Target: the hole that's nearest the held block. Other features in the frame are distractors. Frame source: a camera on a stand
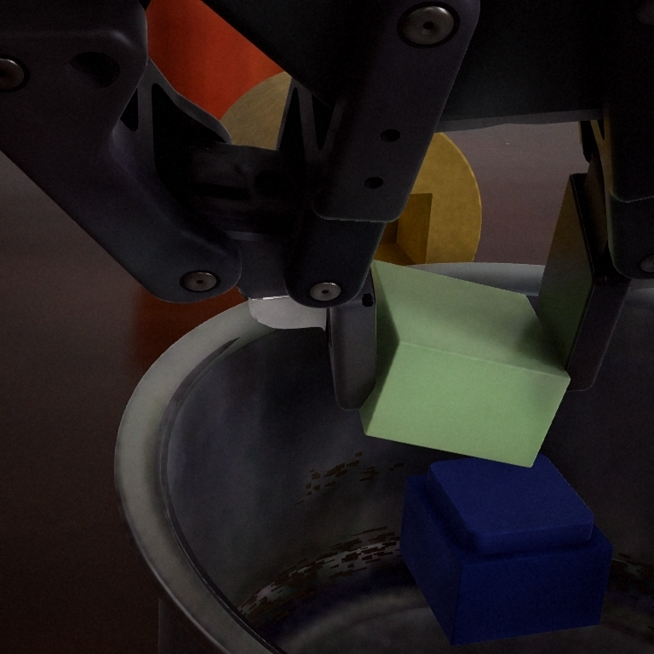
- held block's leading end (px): [433, 319]
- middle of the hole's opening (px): [360, 238]
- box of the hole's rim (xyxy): [289, 192, 432, 284]
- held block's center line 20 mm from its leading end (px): [454, 372]
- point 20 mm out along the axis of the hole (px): [390, 274]
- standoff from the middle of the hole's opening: 46.6 mm
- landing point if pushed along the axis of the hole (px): [357, 228]

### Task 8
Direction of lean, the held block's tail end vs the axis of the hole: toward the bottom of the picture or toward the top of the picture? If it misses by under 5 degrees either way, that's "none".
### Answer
none

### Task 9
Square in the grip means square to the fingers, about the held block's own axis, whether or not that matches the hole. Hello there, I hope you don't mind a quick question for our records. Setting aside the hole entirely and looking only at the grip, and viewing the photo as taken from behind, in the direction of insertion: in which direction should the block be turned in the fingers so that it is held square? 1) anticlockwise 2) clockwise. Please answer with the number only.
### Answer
1

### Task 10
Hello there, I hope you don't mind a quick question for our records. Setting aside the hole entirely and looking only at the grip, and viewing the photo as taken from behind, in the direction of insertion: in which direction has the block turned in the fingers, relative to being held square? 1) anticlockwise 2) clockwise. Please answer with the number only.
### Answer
2

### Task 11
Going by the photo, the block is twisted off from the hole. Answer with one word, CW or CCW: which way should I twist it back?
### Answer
CCW

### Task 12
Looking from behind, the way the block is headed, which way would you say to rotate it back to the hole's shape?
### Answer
Counterclockwise.

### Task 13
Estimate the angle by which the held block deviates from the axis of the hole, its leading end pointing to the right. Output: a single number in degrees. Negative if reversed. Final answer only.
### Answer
11

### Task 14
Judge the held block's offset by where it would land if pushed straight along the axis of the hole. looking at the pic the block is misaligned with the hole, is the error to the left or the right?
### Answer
to the left

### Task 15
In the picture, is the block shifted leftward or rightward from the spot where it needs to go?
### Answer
It's shifted leftward.

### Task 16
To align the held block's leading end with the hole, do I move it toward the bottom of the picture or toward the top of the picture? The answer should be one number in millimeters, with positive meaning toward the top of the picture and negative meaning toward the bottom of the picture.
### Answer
-2.6

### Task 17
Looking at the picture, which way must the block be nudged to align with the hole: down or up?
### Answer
Down
